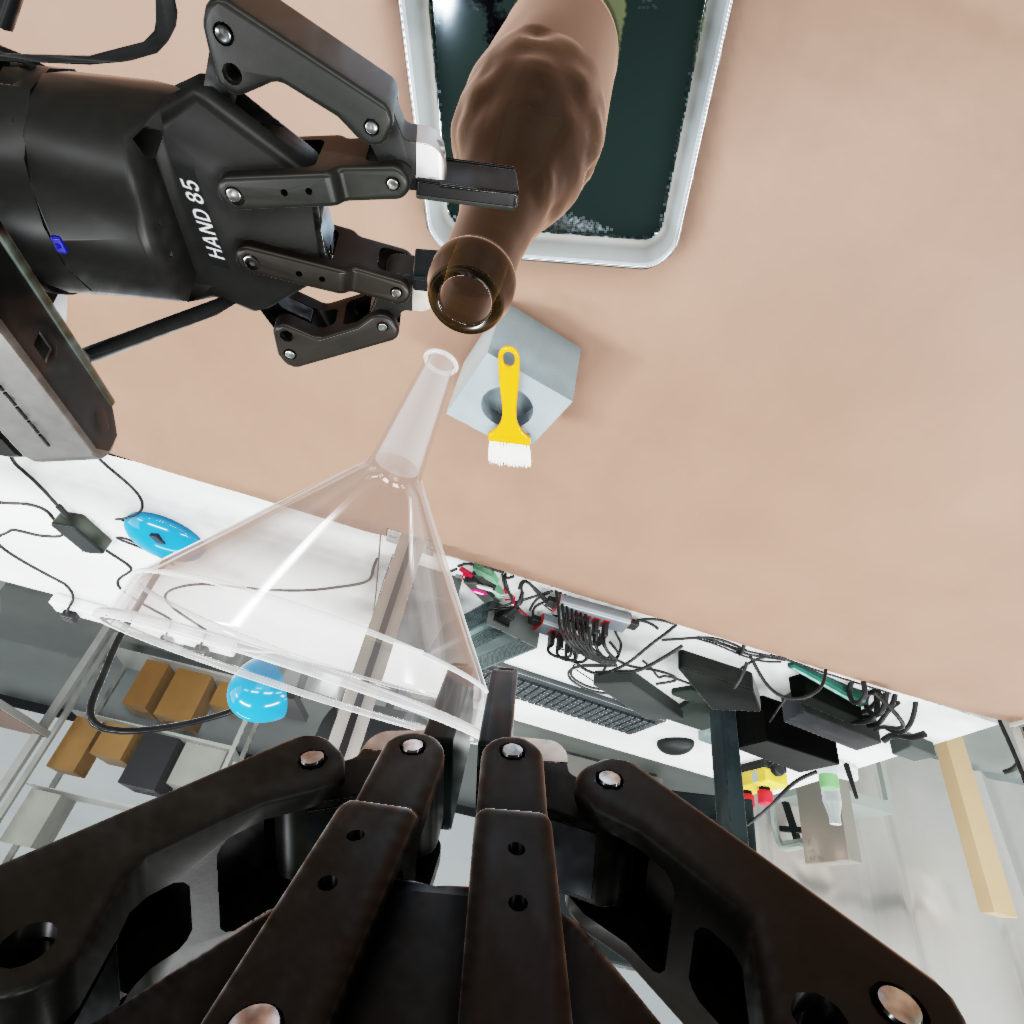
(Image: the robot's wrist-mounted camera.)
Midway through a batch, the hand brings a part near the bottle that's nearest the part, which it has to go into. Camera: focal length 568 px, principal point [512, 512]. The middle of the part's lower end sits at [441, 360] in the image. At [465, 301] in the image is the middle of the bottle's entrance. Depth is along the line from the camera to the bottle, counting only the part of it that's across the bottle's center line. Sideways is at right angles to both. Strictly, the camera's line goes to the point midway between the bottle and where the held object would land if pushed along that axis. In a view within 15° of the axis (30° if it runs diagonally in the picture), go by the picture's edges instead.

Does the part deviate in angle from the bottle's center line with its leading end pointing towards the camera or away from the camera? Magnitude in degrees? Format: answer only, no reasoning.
Towards, 13 degrees
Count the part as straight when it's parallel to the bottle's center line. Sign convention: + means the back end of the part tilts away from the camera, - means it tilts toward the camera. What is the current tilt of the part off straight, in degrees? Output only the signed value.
+13
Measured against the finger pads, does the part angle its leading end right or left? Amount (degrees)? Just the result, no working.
Right, 12 degrees
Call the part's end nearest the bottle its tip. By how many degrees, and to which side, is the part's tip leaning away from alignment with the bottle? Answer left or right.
2 degrees, right
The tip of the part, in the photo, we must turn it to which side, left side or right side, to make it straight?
left
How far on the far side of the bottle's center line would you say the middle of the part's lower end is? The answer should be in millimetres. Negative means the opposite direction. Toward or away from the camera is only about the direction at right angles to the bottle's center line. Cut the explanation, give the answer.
3.0
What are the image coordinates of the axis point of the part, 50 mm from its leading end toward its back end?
[388, 485]
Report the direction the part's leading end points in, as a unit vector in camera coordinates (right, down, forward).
[0.27, -0.86, 0.42]
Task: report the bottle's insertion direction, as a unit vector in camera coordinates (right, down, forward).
[0.17, -0.78, 0.60]
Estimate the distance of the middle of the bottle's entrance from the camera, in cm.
22.4 cm
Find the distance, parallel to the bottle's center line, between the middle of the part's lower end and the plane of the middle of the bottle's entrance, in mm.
31.3 mm
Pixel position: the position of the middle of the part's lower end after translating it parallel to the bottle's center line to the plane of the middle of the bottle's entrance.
[462, 308]
